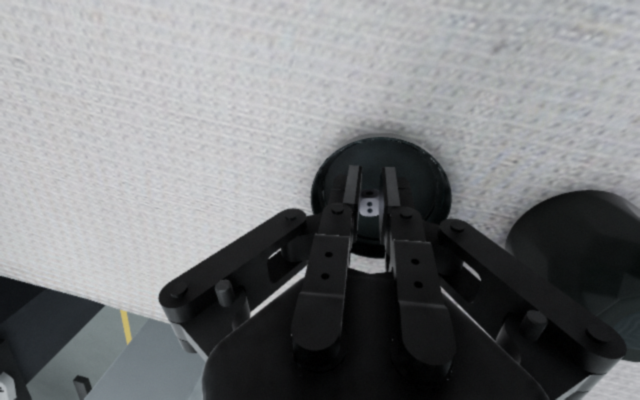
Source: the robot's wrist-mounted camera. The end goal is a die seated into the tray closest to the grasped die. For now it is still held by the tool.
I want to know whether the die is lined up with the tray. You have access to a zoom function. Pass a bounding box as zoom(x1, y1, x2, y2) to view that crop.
zoom(230, 60, 550, 380)
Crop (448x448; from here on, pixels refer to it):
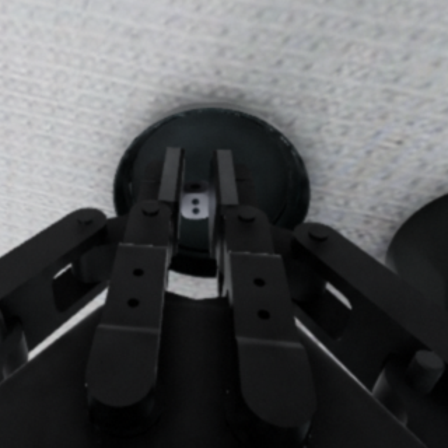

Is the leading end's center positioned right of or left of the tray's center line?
Left

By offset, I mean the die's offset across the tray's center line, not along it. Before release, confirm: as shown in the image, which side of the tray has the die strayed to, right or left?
Left

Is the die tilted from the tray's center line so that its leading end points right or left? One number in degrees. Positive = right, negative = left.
-1

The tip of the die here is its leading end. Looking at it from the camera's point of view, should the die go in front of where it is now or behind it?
behind

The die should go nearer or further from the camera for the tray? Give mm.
Further, 6.4 mm.

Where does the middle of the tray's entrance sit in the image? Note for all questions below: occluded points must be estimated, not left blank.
(207, 202)

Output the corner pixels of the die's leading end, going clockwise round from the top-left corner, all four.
(181, 180), (210, 179), (210, 204), (182, 204)

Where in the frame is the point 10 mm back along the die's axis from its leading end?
(195, 204)

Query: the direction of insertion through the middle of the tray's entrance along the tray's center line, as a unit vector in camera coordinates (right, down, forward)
[0.17, -0.48, 0.86]

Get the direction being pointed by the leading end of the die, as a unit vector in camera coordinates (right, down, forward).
[0.15, -0.48, 0.86]

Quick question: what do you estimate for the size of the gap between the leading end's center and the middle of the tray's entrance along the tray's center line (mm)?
3.6 mm

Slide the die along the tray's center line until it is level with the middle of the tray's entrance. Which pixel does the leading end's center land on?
(196, 188)

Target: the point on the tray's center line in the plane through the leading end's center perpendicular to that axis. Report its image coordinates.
(207, 206)
